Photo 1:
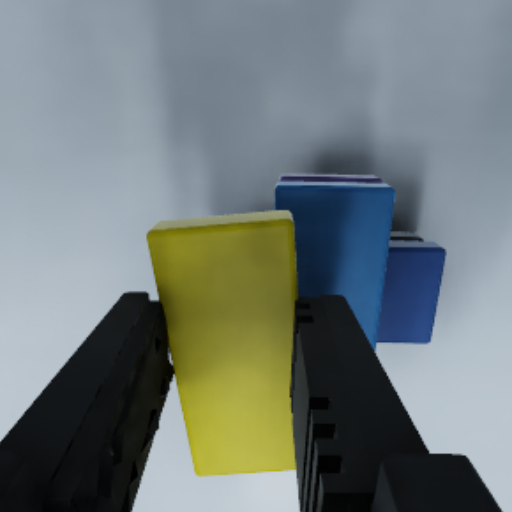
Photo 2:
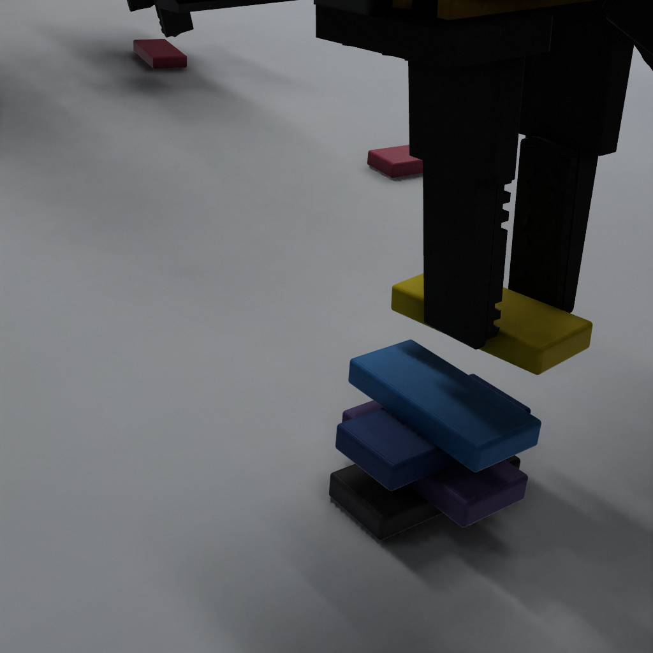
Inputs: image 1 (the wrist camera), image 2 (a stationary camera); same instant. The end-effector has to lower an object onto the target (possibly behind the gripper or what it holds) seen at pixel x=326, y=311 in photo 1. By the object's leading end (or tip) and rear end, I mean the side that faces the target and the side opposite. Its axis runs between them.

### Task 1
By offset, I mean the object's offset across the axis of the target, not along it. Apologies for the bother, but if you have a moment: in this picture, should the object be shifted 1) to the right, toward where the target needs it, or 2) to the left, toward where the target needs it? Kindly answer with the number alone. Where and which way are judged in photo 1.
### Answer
1

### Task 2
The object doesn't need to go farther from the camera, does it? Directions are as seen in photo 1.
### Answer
No, it doesn't.

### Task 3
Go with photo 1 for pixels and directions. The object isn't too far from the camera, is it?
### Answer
Yes, it is.

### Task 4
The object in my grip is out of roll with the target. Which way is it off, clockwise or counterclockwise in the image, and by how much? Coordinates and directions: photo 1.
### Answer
Counterclockwise, by 6°.

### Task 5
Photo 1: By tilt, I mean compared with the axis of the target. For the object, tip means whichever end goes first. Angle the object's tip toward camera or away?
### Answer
away
